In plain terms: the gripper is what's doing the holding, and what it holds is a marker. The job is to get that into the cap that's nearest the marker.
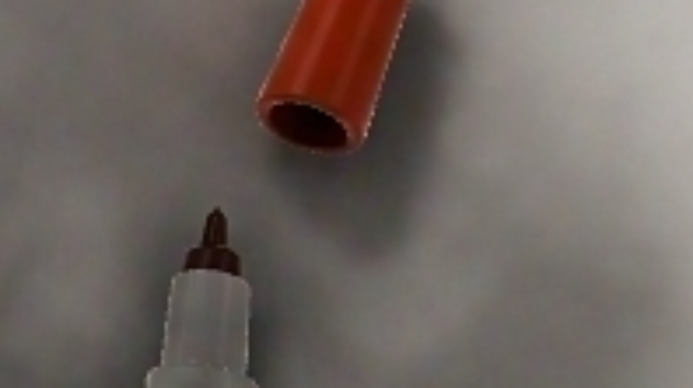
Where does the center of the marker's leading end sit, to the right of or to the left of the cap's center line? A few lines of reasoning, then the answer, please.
Leading end at [217, 205], cap at [307, 126]
Gap along the axis ≈ 15.4 mm
Pushed straight in, it lands at [254, 117]
Its miss has a component of 53.0 px to the left
Scale that way ≈ 6.84 px/mm
Offset = 53.0 / 6.84 = 7.7 mm
Answer: Left
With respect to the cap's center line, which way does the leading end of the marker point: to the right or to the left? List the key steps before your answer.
Leading end at [217, 205]
20 mm back along its center line: [206, 337]
If it were straight, that would be at [166, 329]
The difference has a component of 39.6 px to the right
At about 7.32 px/mm, that's 39.6 / 7.32 = 5.4 mm
Its back end leans asin(5.4 / 20) = 16° that way, so its leading end points to the left
Answer: Left
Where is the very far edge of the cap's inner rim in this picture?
[300, 143]
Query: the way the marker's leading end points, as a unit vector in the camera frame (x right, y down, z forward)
[0.15, -0.88, 0.45]
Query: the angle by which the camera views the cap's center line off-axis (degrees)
64
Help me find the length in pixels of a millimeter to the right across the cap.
7.0
